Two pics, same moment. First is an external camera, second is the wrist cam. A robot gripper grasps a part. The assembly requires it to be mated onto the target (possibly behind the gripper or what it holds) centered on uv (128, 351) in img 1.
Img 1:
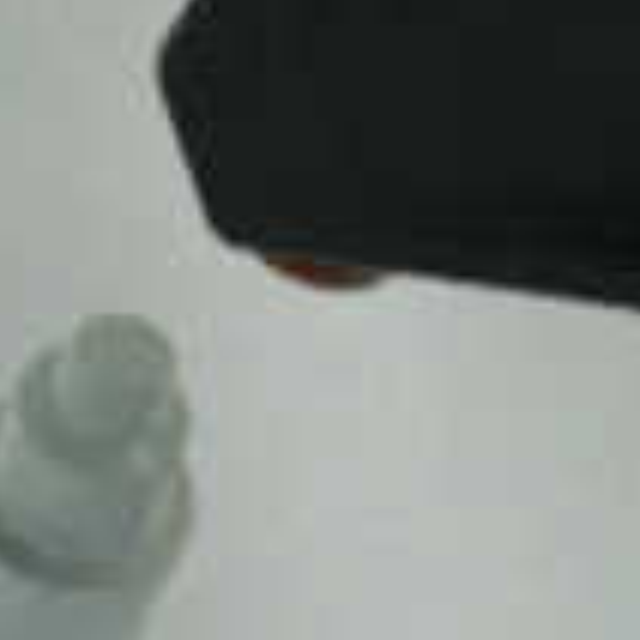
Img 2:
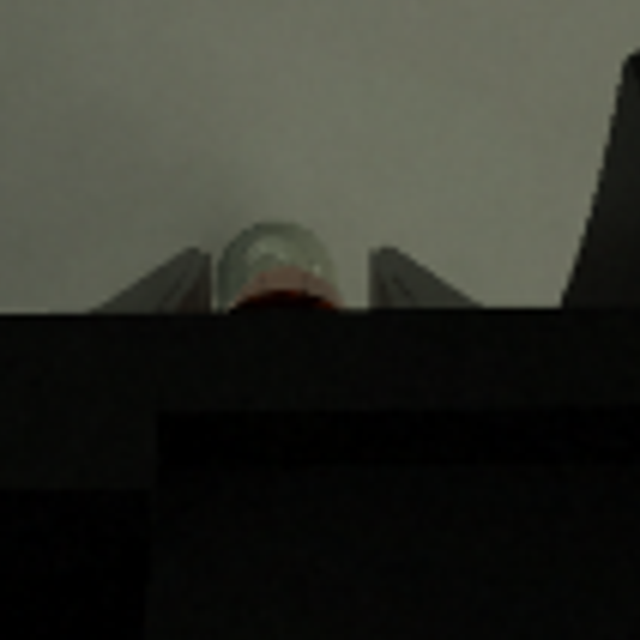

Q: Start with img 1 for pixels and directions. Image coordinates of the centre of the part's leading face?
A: (315, 183)

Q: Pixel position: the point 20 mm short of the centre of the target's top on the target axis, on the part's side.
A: (212, 136)

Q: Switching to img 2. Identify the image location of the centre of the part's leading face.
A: (291, 336)

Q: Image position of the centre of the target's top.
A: (270, 283)

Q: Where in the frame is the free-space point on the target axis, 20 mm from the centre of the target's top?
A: (268, 275)

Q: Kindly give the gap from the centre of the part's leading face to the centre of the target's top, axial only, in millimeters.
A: 18.6

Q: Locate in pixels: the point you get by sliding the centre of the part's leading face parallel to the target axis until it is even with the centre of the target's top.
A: (291, 338)

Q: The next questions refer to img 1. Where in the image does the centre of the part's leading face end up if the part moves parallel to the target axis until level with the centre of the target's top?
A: (229, 378)

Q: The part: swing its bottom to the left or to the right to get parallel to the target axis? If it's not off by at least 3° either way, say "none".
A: right

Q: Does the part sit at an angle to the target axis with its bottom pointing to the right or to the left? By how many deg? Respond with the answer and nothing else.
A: 14.1° left

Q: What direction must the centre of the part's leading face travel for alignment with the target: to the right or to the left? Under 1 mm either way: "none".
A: left

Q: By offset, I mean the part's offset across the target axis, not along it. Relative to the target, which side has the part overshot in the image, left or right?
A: Right

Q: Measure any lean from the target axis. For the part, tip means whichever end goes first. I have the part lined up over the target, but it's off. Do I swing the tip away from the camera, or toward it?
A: Toward the camera.
